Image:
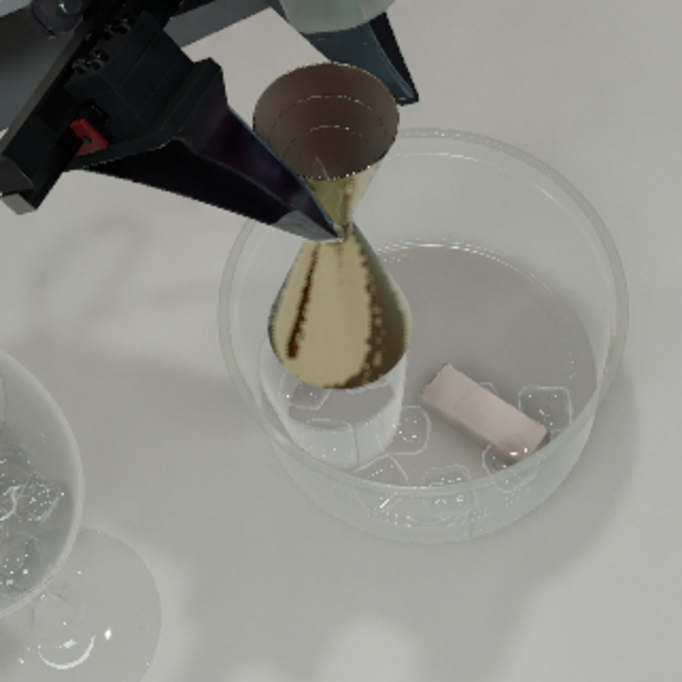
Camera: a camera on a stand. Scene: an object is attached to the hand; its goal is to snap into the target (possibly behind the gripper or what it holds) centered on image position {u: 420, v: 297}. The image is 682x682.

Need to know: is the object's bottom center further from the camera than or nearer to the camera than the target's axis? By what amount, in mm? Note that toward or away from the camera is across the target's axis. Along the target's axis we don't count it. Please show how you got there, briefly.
Bottom at (340, 324), target at (420, 297)
Gap along the axis ≈ 10.8 mm
Pushed straight in, it lands at (342, 337)
Its miss has a component of 29.4 px nearer to the camera
Scale that way ≈ 2.43 px/mm
Offset = 29.4 / 2.43 = 12.1 mm
=> nearer, 12.1 mm
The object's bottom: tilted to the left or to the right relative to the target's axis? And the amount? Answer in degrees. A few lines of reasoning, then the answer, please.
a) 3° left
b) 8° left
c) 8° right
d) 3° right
Bottom at (340, 324)
50 mm back along its center line: (335, 251)
If it were straight, that would be at (327, 258)
The difference has a component of 8.0 px to the right
At about 2.97 px/mm, that's 8.0 / 2.97 = 2.7 mm
Its rear end leans asin(2.7 / 50) = 3° that way, so its bottom points to the left
=> a
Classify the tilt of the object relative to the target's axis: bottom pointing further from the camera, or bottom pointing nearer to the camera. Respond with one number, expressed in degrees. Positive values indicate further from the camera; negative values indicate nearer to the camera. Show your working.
If it were straight, the object would be seen about 27° from end-on
It's seen about 29° from end-on
Its rear end leans 29 - 27 = 2° further from the camera, so its bottom points nearer to the camera
=> -2
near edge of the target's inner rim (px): (448, 483)
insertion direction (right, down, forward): [0.09, 0.56, 0.82]
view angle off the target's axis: 27°
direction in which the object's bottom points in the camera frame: [0.04, 0.60, 0.80]
